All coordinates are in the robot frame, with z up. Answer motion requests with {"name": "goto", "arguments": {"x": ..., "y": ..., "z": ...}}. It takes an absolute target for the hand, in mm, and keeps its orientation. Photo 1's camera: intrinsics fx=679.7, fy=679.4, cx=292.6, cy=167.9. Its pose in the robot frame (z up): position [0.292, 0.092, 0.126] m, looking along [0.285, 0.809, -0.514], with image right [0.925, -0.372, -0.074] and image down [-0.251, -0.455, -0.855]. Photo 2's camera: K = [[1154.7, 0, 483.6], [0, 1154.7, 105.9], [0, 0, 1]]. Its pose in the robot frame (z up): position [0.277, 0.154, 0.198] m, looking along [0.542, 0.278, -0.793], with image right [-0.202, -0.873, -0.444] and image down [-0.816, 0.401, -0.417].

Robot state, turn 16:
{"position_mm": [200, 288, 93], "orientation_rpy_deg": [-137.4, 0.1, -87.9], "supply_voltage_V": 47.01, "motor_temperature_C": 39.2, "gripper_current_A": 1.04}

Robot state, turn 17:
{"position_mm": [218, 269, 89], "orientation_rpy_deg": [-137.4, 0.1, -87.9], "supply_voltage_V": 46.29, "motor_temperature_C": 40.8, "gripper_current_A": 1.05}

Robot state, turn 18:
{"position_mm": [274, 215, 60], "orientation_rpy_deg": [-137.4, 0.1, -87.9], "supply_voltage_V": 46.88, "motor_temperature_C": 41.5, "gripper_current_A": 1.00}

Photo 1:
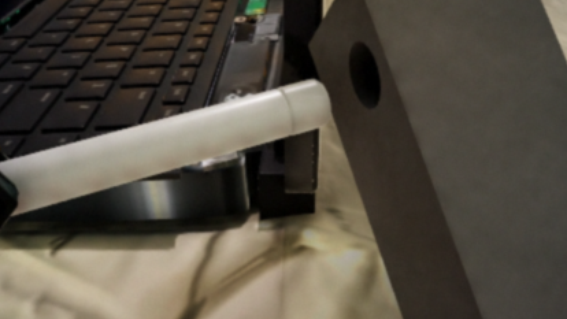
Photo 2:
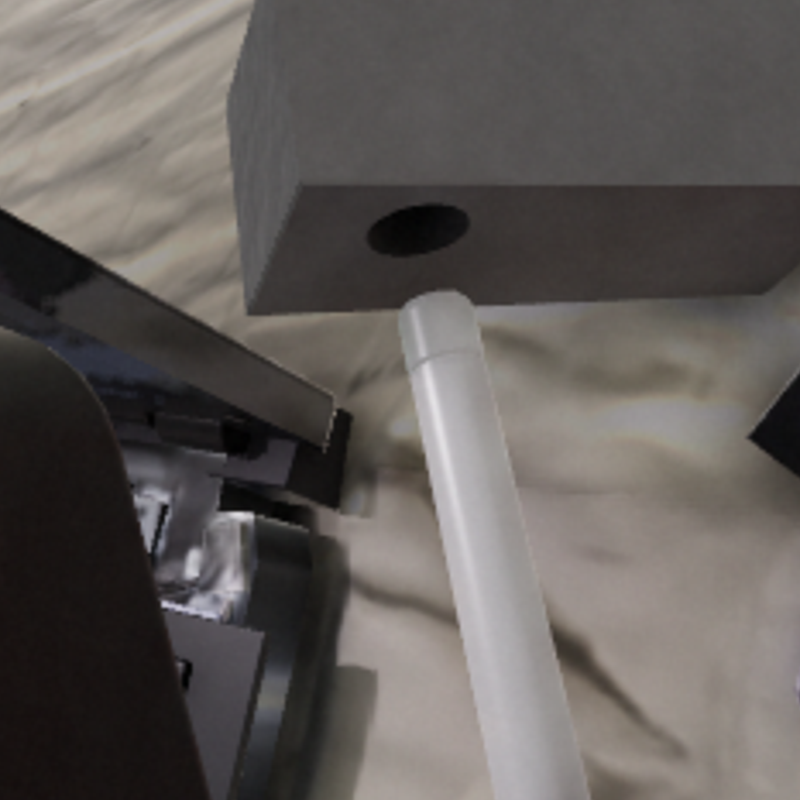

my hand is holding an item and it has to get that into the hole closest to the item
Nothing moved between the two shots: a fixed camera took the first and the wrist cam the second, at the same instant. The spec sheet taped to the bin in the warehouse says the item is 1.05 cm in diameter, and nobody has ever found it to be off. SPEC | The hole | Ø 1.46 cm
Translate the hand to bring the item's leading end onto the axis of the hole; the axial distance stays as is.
{"name": "goto", "arguments": {"x": 274, "y": 213, "z": 65}}
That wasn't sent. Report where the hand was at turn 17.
[218, 269, 89]
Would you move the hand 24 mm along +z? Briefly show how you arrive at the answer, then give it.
Now at [274, 215, 60]
Move by [0, 0, 24]
x: 274 + 0 = 274
y: 215 + 0 = 215
z: 60 + 24 = 84
=> {"name": "goto", "arguments": {"x": 274, "y": 215, "z": 84}}
